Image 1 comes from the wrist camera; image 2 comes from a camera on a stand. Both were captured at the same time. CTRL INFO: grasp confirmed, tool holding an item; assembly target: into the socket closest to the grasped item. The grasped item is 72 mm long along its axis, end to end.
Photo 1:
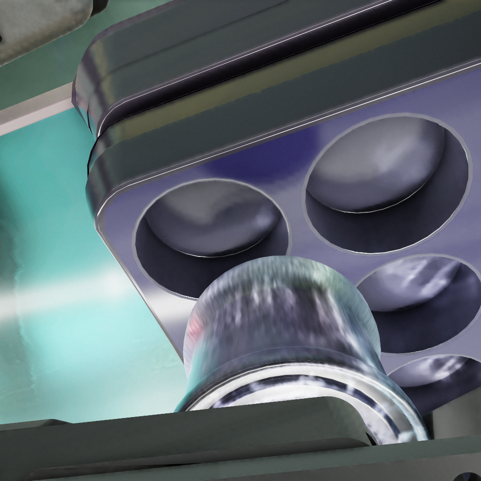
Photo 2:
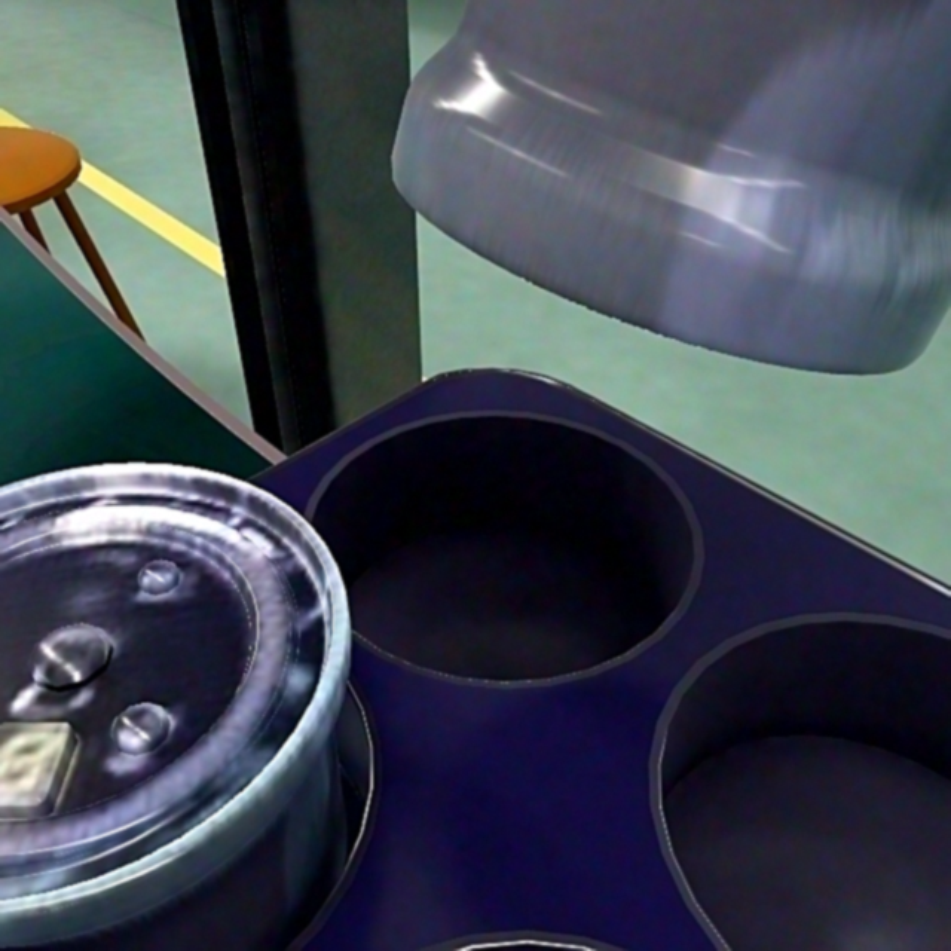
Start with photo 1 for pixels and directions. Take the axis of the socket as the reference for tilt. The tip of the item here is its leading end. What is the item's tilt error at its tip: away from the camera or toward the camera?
The tip is off by 18.6° away from the camera.

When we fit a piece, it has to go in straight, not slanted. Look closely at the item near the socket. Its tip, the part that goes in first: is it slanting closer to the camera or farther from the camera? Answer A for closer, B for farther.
B

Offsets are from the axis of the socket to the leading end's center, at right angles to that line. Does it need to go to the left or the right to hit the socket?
left

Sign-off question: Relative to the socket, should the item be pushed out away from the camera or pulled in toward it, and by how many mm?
Out away from the camera, 6.9 mm

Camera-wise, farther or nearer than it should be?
Nearer

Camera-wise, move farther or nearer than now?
Farther
